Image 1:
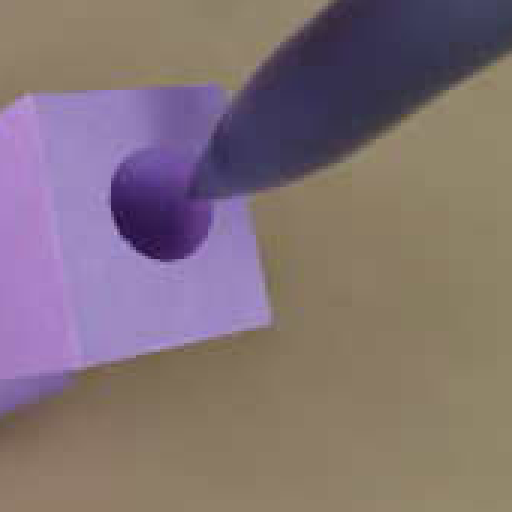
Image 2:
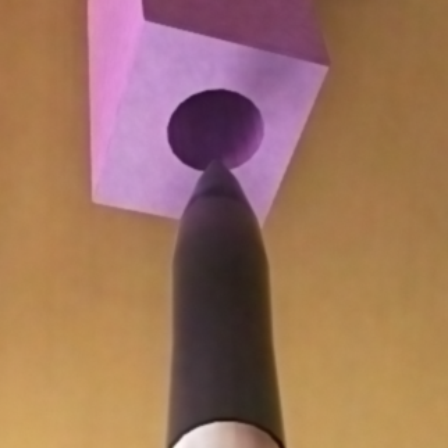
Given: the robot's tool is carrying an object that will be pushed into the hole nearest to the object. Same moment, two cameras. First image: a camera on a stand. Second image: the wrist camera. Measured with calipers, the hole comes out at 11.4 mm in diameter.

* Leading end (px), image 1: [193, 193]
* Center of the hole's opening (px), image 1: [163, 203]
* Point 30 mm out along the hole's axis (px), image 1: [365, 125]
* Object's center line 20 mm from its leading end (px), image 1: [298, 114]
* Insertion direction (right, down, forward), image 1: [-0.57, 0.21, 0.79]
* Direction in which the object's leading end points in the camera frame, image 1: [-0.45, 0.31, 0.84]
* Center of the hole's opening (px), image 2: [215, 132]
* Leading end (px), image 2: [216, 164]
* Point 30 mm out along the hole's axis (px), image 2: [242, 304]
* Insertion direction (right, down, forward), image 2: [-0.12, -0.74, 0.66]
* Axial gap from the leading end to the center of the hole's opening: 6.2 mm
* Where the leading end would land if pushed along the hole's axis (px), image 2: [212, 133]
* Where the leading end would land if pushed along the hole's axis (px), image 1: [160, 206]
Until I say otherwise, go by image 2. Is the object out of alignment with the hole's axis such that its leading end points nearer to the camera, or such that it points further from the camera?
Further
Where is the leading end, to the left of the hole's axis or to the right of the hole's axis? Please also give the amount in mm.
0.5 mm left
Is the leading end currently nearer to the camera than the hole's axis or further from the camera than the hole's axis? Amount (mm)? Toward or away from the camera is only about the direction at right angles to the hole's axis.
0.1 mm further
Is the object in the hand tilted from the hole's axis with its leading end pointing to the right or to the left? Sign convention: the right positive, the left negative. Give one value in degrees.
3.0
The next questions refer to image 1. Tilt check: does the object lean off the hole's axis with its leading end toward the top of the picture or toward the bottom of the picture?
Down
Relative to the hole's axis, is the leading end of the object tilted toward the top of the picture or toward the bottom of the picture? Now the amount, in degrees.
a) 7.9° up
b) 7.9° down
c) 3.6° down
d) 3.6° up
b
